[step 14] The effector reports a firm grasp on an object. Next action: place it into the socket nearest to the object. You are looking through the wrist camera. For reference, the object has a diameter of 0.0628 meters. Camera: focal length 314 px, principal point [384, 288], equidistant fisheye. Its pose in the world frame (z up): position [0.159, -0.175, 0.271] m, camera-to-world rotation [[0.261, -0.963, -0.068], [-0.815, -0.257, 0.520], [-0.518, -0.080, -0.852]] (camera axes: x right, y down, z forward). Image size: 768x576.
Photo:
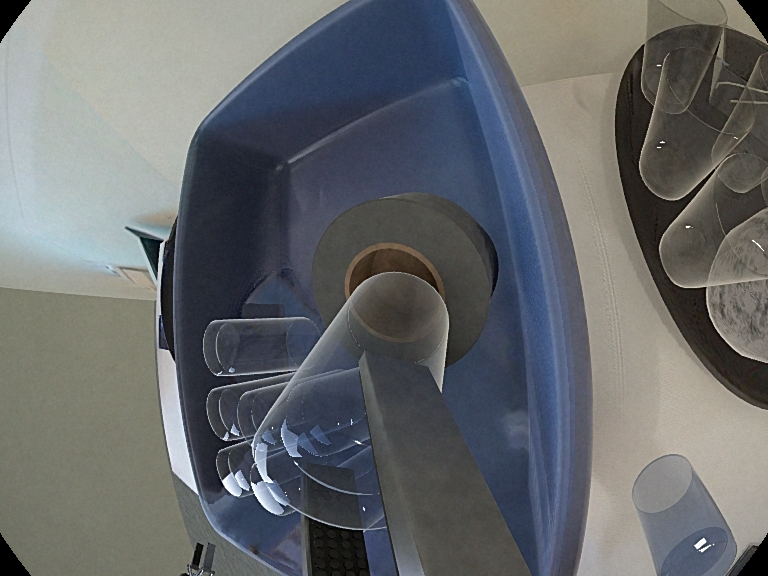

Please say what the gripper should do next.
Tilt the object's back end 10 degrees left and 3 degrees down in the image, pivoting on its leading end. Shift the object 10.6 mm left and 7.2 mm up in the image. Then slide it straight in.

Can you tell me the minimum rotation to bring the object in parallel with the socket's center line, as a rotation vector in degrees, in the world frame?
[-9, -4, -5]

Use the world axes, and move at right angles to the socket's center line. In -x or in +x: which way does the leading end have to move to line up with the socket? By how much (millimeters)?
+x, 5.1 mm

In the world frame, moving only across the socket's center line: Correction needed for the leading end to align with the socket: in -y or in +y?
+y

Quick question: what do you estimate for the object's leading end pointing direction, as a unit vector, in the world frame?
[0.28, 0.41, -0.87]
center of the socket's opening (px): [392, 295]
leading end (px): [396, 321]
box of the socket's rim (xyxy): [349, 248, 439, 338]
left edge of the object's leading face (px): [347, 316]
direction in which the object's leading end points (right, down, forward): [0.19, -0.30, 0.93]
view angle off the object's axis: 25 degrees
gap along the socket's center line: 21.3 mm
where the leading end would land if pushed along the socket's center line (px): [407, 307]
